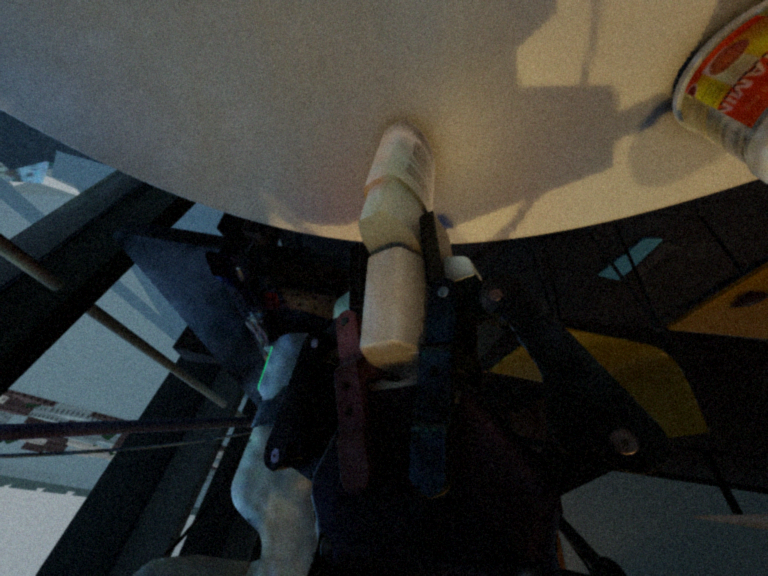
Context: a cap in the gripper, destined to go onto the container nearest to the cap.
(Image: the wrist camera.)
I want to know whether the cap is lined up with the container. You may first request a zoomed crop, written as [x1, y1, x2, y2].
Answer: [260, 170, 490, 400]
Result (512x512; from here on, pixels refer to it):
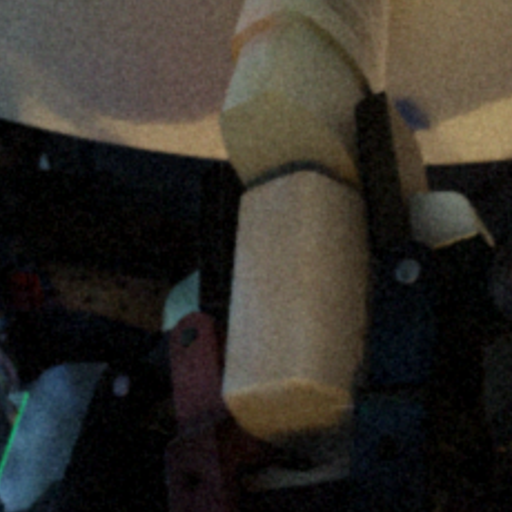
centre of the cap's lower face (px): (327, 238)
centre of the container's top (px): (296, 172)
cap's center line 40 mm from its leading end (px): (325, 414)
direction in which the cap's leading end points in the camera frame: [0.05, -0.84, 0.53]
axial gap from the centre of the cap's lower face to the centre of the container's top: 5.4 mm
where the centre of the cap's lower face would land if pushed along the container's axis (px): (329, 221)
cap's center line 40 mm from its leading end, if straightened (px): (308, 400)

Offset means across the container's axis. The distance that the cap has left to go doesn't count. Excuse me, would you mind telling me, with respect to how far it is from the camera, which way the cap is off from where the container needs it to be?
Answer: Too far from the camera

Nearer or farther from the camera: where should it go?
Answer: nearer

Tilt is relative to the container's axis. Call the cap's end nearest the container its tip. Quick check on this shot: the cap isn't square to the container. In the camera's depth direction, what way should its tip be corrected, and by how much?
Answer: Away from the camera, 8°

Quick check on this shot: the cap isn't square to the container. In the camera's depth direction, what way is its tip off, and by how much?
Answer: Toward the camera, 8°

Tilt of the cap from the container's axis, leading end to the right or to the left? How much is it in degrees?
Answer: left, 5°
